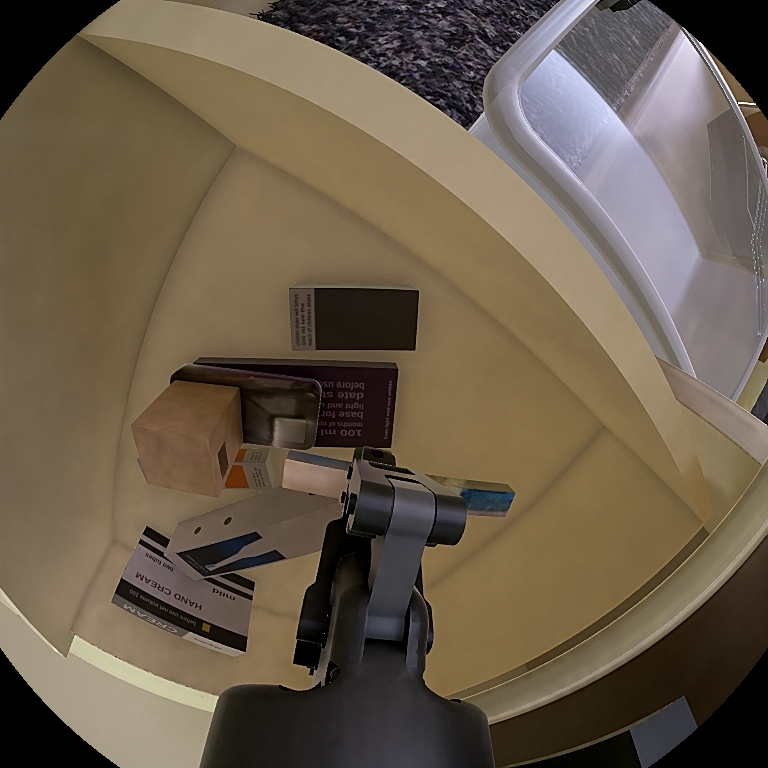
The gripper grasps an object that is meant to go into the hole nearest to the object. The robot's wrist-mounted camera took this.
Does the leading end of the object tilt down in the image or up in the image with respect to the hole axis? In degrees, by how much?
up, 7°

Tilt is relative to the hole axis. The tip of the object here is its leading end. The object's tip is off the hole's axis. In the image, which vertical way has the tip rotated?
Up

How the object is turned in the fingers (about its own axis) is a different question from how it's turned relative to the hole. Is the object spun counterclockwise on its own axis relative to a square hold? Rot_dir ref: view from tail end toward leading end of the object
no

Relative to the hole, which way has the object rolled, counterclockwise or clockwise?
clockwise

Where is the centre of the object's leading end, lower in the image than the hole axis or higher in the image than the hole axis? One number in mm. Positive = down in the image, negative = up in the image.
-0.1

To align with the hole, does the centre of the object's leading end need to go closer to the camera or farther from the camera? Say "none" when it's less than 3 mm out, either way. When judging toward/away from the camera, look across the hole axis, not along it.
none
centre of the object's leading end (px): (285, 468)
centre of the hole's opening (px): (223, 460)
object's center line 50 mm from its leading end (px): (376, 485)
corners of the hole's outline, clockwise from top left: (224, 440), (228, 466), (222, 480), (217, 454)
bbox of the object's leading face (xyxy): [281, 448, 289, 487]
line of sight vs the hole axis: 72°
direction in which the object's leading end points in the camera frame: [-0.97, -0.21, -0.14]
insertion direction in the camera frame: [-0.98, -0.09, -0.16]
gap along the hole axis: 35.6 mm
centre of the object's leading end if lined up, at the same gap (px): (285, 468)
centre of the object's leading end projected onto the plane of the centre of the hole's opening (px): (223, 460)
